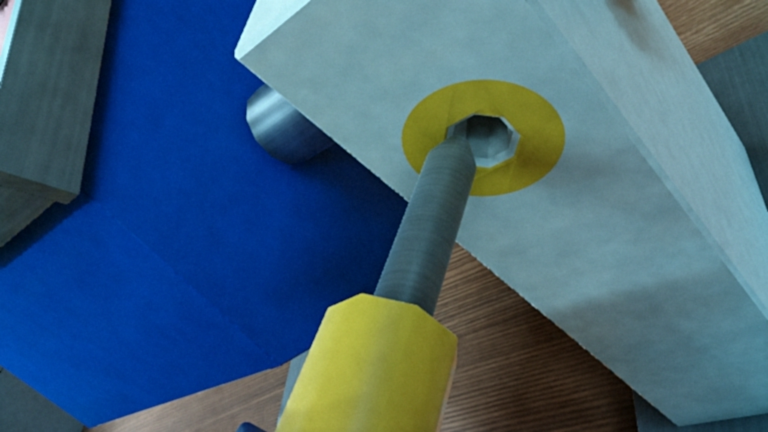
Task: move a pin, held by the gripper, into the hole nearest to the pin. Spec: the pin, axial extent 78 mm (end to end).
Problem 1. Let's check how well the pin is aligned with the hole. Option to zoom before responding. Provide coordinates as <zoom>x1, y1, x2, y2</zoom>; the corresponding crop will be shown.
<zoom>340, 70, 560, 290</zoom>
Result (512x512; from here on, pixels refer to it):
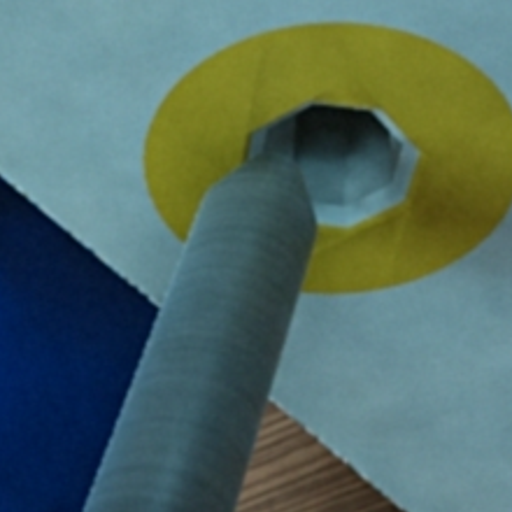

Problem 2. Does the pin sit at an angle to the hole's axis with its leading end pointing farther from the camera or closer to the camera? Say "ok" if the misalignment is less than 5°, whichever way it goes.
ok

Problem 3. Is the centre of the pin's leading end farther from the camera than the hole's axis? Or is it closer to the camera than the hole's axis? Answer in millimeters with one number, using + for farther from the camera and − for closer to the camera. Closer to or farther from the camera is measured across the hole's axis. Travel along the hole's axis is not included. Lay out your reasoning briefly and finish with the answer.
Leading end at (274, 172), hole at (329, 172)
Gap along the axis ≈ 1.1 mm
Pushed straight in, it lands at (275, 161)
Its miss has a component of 9.4 px closer to the camera
Scale that way ≈ 10.47 px/mm
Offset = 9.4 / 10.47 = 0.9 mm
Answer: -0.9

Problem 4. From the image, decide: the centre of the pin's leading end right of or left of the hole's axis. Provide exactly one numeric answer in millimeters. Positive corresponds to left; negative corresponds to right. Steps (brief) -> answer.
Leading end at (274, 172), hole at (329, 172)
Gap along the axis ≈ 1.1 mm
Pushed straight in, it lands at (275, 161)
Its miss has a component of 54.1 px left
Scale that way ≈ 14.58 px/mm
Offset = 54.1 / 14.58 = 3.7 mm
Answer: 3.7
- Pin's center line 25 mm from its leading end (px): (179, 453)
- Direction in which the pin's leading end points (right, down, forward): [0.30, -0.72, 0.63]
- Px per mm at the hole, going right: 14.6
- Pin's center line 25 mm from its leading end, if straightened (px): (260, 477)
